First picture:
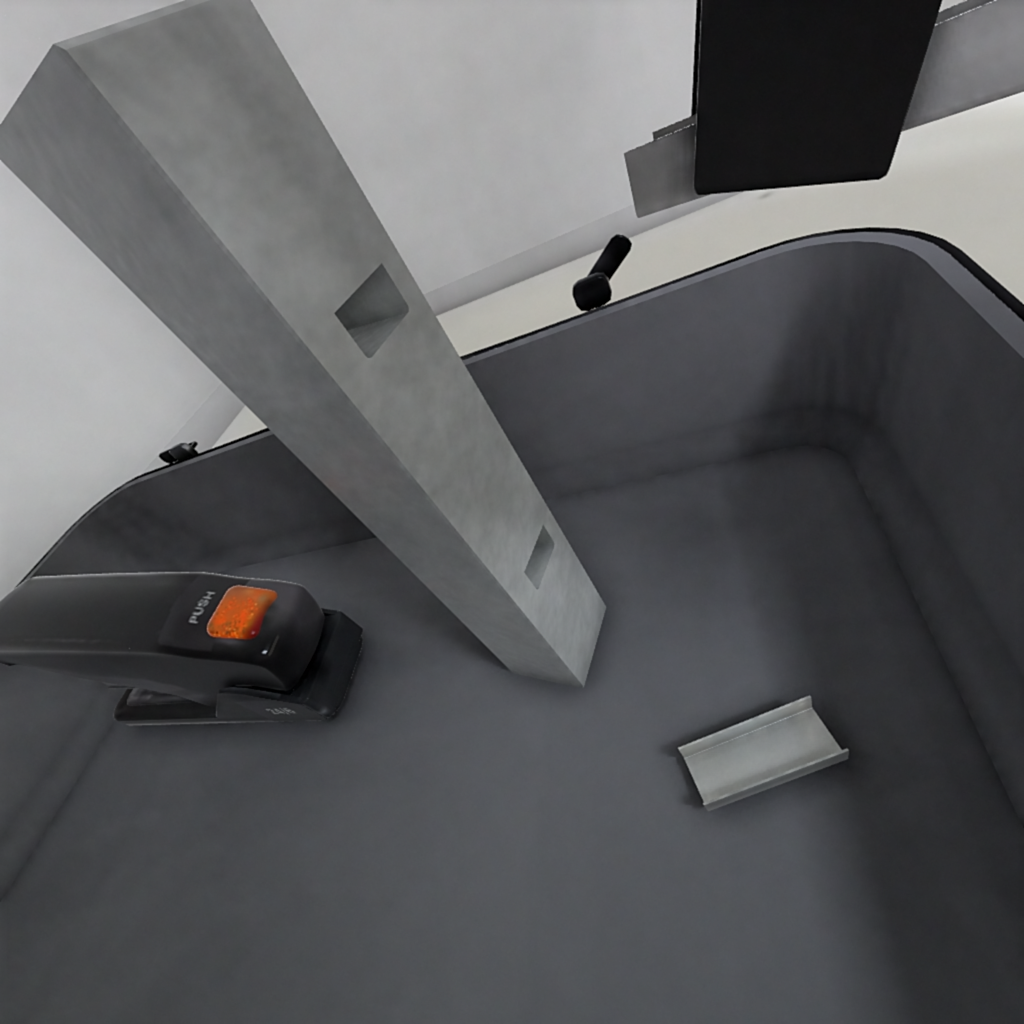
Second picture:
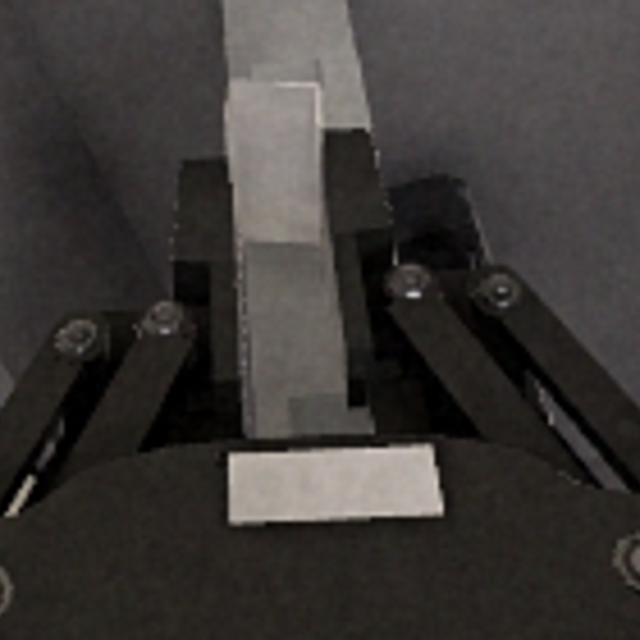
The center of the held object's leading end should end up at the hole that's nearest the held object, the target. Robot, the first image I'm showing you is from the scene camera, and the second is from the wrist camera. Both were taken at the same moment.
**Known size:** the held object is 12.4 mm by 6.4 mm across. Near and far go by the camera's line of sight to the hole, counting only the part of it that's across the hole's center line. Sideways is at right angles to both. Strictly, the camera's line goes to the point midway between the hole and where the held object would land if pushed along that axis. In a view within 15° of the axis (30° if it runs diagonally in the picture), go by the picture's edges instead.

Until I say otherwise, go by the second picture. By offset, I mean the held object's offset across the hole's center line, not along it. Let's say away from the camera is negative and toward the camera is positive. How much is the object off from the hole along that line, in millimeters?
+3 mm

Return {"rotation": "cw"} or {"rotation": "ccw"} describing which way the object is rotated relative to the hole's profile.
{"rotation": "cw"}

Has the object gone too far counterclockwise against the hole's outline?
No

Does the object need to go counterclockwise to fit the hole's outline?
Yes

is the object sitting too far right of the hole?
no

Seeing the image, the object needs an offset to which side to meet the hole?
The right

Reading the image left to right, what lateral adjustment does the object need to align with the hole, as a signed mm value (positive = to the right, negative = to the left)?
+6 mm

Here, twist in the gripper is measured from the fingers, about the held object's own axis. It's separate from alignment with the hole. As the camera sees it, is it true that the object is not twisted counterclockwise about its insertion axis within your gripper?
Yes

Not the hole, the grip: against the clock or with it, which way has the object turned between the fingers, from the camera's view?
with
